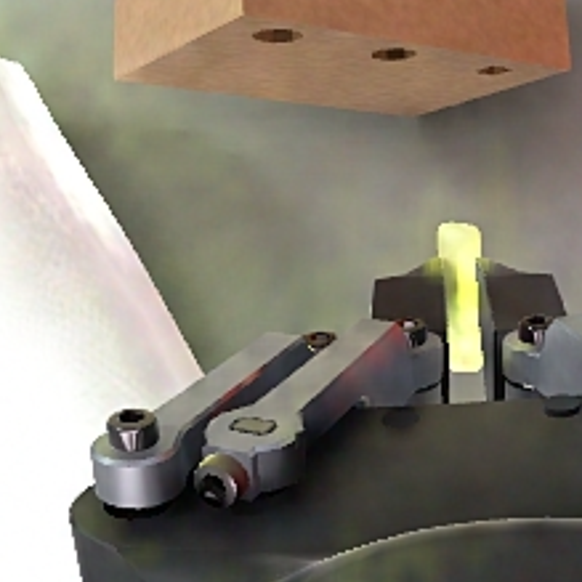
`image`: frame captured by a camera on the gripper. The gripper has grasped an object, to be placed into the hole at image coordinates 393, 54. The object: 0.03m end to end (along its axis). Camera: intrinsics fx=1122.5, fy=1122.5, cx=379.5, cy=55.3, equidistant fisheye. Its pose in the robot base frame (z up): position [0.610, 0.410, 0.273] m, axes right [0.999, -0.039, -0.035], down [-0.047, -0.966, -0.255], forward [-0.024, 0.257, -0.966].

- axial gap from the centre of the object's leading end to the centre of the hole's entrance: 32.1 mm
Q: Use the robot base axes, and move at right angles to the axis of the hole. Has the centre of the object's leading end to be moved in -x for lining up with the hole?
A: yes
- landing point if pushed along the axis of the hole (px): (449, 69)
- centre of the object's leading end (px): (457, 223)
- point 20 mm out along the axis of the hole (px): (397, 155)
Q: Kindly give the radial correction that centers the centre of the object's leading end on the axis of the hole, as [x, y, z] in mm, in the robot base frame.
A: [-11.3, 0.0, 14.3]
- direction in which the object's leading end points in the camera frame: [-0.04, -1.00, 0.06]
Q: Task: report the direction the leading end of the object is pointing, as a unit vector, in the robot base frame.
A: [0.01, 0.98, 0.20]
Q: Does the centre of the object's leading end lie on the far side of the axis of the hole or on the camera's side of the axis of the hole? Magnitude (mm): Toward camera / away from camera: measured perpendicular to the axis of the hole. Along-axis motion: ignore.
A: far side, 14.5 mm
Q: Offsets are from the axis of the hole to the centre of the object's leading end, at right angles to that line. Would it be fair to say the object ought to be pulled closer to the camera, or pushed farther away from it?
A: pulled
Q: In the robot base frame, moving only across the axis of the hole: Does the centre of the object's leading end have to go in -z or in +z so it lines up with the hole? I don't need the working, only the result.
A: +z
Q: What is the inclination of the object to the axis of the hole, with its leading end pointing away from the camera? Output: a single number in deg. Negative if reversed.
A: -12
